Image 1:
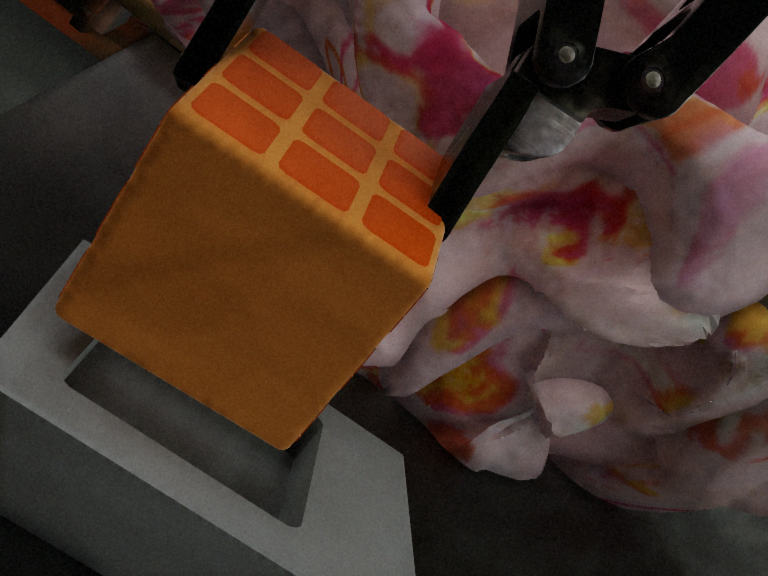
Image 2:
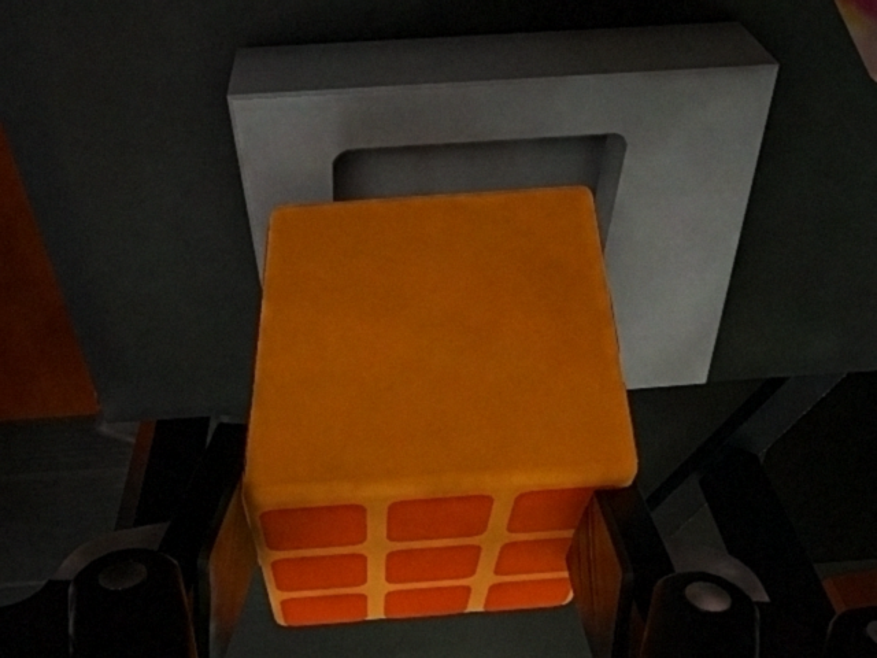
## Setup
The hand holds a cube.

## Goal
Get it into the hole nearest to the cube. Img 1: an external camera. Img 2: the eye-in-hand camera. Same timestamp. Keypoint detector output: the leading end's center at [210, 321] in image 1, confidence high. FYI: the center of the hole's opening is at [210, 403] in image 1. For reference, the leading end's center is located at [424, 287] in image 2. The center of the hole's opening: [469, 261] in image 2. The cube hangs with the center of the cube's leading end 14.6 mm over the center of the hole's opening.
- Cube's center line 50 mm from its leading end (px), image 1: [333, 164]
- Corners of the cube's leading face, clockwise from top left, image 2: [250, 202], [586, 180], [559, 353], [296, 372]
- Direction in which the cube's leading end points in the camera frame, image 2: [-0.07, -0.81, 0.59]
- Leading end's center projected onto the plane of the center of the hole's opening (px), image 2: [419, 246]
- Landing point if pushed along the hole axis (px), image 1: [174, 368]
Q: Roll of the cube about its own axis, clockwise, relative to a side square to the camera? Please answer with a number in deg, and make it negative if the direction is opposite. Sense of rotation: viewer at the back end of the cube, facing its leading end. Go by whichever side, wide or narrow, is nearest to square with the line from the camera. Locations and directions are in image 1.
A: -9
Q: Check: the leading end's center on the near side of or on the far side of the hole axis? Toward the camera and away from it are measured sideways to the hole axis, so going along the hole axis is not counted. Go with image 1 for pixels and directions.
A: Far side
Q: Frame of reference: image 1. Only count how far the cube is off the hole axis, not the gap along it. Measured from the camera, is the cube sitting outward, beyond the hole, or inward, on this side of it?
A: Outward
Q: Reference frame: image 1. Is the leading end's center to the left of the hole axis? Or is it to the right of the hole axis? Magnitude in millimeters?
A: Left, 11.3 mm
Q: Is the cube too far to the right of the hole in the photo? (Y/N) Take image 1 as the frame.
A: N
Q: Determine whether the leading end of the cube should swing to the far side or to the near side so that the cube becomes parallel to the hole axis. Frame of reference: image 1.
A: Near side
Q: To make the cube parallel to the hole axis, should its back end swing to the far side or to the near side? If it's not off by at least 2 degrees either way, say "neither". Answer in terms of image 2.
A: Near side
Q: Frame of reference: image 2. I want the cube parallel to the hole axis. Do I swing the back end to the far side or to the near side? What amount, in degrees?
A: Near side, 14 degrees
